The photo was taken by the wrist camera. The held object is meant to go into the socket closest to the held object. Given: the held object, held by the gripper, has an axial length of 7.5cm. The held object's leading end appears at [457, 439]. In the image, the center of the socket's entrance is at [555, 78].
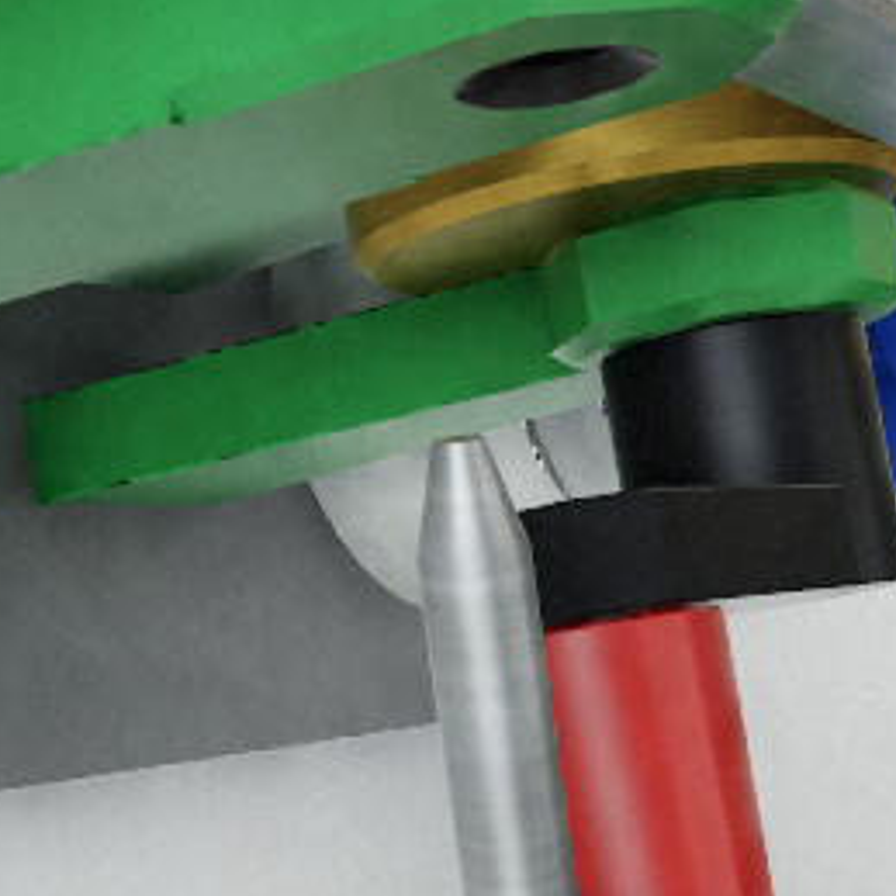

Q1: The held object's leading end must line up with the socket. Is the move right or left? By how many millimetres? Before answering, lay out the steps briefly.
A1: Leading end at [457, 439], socket at [555, 78]
Gap along the axis ≈ 16.5 mm
Pushed straight in, it lands at [410, 133]
Its miss has a component of 152.5 px left
Scale that way ≈ 19.41 px/mm
Offset = 152.5 / 19.41 = 7.9 mm
Answer: Right, 7.9 mm

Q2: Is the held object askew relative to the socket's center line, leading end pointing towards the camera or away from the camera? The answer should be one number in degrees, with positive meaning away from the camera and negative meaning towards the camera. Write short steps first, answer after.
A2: If it were straight, the held object would be seen about 83° from end-on
It's seen about 98° from end-on
Its tail end leans 98 - 83 = 15° away from the camera, so its leading end points towards the camera
Answer: -15

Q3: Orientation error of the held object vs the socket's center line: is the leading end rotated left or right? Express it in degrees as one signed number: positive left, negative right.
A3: -2

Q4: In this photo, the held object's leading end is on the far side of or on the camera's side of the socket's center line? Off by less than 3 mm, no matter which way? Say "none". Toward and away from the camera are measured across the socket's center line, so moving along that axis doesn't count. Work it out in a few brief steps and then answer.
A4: Leading end at [457, 439], socket at [555, 78]
Gap along the axis ≈ 16.5 mm
Pushed straight in, it lands at [410, 133]
Its miss has a component of 32.3 px away from the camera
Scale that way ≈ 5.09 px/mm
Offset = 32.3 / 5.09 = 6.3 mm
Answer: Far side

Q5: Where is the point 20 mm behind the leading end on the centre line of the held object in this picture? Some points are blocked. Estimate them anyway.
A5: [509, 813]

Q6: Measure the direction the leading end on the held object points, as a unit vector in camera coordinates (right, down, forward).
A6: [-0.13, -0.99, -0.10]

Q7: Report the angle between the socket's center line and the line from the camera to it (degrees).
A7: 74°

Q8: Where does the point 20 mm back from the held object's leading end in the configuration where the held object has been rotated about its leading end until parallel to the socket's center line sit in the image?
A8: [518, 828]
